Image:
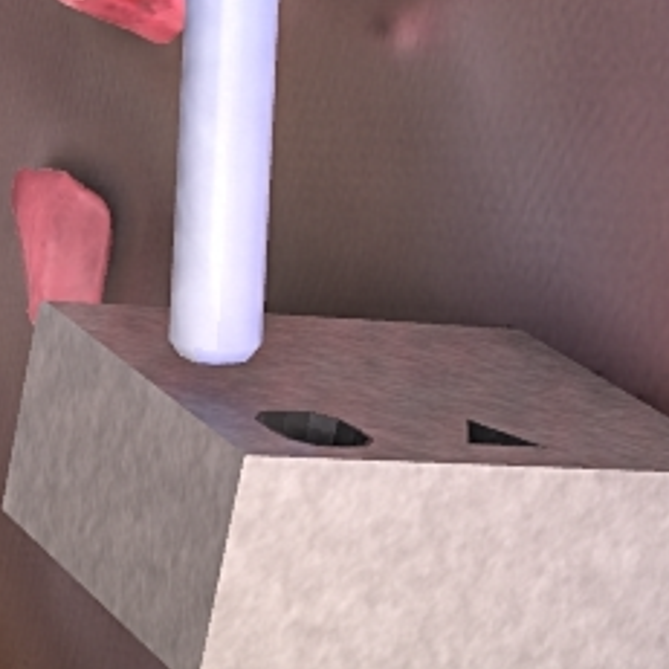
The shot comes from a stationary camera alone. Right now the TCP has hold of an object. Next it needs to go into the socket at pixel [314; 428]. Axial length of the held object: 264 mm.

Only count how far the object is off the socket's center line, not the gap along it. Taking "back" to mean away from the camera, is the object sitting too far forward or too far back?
too far back
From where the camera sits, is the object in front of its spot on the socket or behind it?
behind
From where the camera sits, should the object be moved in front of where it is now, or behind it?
in front
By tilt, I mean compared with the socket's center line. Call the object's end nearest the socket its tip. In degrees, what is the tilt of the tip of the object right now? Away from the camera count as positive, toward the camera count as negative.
-4°
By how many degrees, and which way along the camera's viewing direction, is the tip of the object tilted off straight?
4° toward the camera
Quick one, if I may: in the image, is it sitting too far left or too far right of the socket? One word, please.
left
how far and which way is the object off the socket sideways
9 mm left
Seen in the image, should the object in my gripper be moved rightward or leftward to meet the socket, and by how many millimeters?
Rightward, 9 mm
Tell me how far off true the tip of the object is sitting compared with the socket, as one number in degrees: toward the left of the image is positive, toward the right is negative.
-9°
